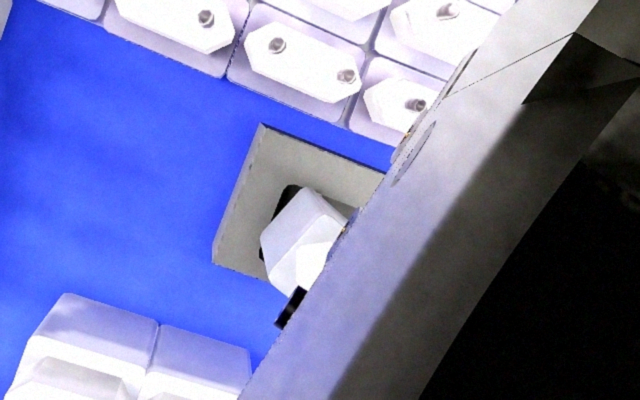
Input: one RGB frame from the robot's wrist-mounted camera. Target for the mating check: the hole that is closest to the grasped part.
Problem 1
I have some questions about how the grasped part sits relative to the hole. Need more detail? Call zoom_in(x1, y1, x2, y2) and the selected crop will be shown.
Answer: zoom_in(170, 100, 450, 380)
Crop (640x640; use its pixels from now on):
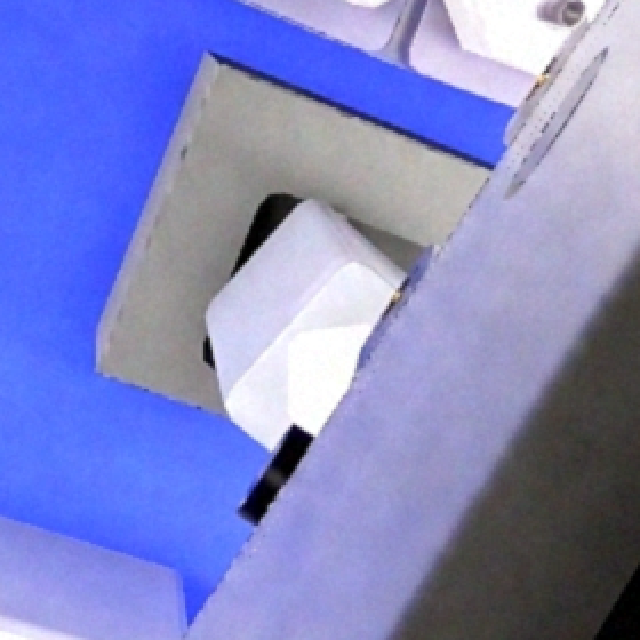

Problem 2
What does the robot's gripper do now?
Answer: Twist the grasped part 20° anticlockwise, as seen from its tail end. Shift the grasped part 2 mm to the right. Then push it straight in.
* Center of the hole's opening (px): [358, 322]
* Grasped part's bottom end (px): [347, 332]
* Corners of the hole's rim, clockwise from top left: [266, 185], [518, 281], [445, 452], [195, 363]
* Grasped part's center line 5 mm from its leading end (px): [352, 341]
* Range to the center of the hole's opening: 22.2 cm
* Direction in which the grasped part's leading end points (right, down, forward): [-0.15, -0.20, 0.97]
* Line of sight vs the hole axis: 17°
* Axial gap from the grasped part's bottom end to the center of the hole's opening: 2 mm
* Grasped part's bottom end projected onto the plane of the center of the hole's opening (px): [345, 329]
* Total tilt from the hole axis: 1°
